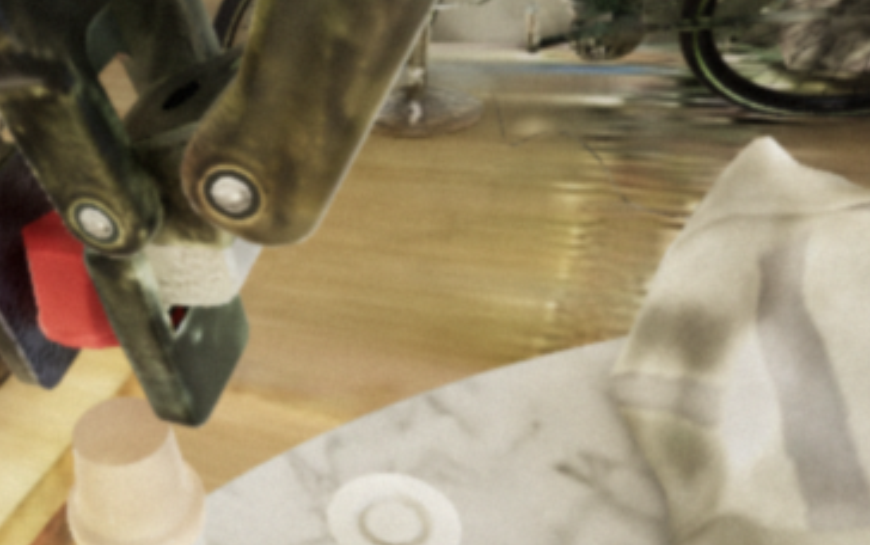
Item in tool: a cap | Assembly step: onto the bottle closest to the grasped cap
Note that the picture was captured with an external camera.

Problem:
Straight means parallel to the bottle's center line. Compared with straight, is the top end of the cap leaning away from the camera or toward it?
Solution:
Away
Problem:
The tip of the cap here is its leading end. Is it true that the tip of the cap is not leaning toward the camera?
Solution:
No
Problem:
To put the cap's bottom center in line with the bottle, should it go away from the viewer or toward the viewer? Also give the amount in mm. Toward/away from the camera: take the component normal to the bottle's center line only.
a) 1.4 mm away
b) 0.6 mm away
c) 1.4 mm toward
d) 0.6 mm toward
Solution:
a
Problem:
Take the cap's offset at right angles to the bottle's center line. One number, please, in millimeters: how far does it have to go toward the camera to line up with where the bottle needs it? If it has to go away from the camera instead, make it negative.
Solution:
-1.4 mm
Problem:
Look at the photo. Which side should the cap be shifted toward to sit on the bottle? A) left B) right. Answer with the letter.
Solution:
A
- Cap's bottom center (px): (113, 311)
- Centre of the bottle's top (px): (120, 429)
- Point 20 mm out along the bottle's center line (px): (102, 340)
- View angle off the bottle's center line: 47 degrees
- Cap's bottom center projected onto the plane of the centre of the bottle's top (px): (136, 431)
